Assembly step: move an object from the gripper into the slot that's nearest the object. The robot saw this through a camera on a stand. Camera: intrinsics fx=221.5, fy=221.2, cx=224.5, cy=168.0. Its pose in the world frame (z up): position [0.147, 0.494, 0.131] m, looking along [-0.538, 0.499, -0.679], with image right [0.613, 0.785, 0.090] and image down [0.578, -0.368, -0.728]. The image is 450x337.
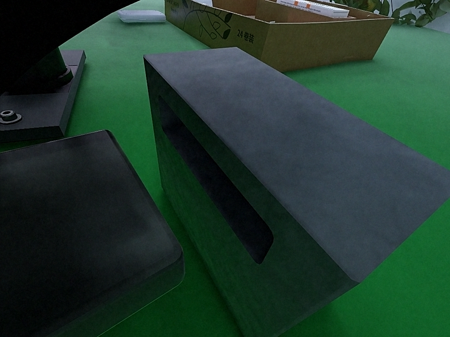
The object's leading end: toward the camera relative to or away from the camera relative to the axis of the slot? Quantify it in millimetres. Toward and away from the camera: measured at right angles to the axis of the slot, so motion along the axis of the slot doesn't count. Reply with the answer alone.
17 mm away
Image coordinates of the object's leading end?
(142, 188)
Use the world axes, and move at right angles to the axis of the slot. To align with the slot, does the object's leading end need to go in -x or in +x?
+x
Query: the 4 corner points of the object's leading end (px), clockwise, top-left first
(110, 127), (186, 250), (188, 278), (118, 155)
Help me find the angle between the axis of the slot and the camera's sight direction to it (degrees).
69
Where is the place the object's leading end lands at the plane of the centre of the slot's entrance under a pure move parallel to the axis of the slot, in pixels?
(187, 172)
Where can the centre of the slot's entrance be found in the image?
(198, 163)
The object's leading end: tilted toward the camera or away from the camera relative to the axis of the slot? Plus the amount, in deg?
3° away
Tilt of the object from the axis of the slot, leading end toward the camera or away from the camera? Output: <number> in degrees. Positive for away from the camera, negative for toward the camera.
3
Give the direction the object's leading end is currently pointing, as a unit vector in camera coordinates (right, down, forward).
[0.81, -0.33, 0.49]
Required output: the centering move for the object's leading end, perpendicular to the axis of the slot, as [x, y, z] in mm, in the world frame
[10.1, -1.0, 13.4]
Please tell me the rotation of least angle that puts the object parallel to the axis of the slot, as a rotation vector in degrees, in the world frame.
[1, 0, -3]
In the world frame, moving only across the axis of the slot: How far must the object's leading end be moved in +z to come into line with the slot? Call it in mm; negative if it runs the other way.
13
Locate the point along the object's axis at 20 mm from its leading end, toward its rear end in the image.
(87, 208)
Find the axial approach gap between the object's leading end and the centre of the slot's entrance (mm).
21
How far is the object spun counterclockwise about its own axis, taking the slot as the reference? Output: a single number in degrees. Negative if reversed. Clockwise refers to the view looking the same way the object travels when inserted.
5
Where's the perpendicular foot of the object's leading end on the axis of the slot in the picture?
(145, 181)
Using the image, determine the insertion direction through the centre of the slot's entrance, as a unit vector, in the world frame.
[0.09, 1.00, 0.00]
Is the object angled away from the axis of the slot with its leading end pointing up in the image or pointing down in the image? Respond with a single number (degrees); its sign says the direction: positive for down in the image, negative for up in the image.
-1
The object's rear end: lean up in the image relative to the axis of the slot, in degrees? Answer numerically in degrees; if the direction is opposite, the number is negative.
-1
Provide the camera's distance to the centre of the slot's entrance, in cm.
8.5 cm
